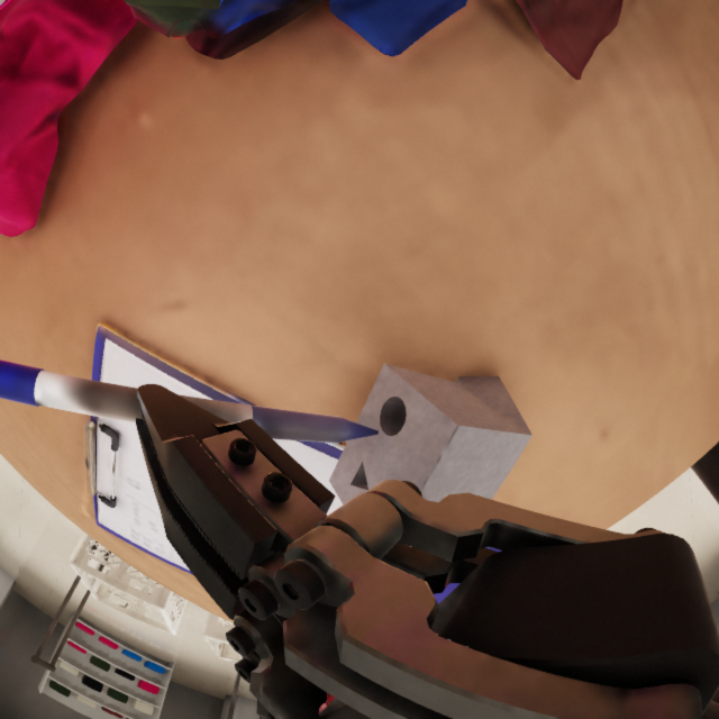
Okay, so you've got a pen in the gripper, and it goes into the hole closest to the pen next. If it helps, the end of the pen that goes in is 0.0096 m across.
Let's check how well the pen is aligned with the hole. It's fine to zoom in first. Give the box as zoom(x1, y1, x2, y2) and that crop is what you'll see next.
zoom(280, 340, 430, 490)
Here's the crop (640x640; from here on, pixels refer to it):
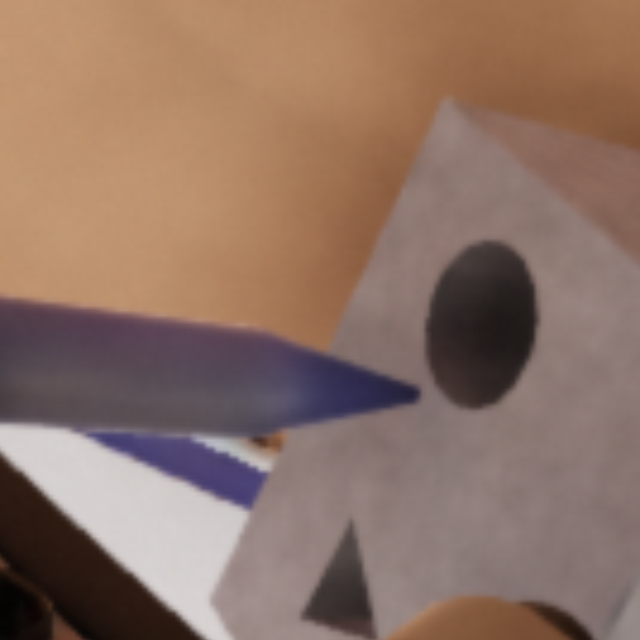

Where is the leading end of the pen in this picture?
(415, 394)

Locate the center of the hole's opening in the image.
(479, 324)

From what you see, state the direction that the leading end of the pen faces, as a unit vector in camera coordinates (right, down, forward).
[0.86, 0.16, 0.49]

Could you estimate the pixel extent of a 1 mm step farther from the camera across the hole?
7.7

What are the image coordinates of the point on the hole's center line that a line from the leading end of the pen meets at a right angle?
(469, 323)

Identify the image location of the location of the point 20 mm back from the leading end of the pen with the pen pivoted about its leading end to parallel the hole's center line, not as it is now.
(217, 368)

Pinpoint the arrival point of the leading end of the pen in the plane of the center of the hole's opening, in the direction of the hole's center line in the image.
(424, 395)

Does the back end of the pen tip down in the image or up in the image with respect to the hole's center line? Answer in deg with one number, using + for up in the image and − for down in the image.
-3

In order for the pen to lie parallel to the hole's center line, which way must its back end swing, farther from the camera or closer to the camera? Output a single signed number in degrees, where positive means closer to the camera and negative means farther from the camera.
5

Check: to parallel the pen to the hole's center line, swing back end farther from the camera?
No

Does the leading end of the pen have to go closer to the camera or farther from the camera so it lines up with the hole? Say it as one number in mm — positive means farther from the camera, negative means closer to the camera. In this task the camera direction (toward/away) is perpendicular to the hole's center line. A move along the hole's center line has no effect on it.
-5.9

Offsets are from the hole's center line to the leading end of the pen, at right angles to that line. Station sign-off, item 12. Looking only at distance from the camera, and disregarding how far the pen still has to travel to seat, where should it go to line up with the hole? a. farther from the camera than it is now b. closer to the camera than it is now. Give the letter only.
b
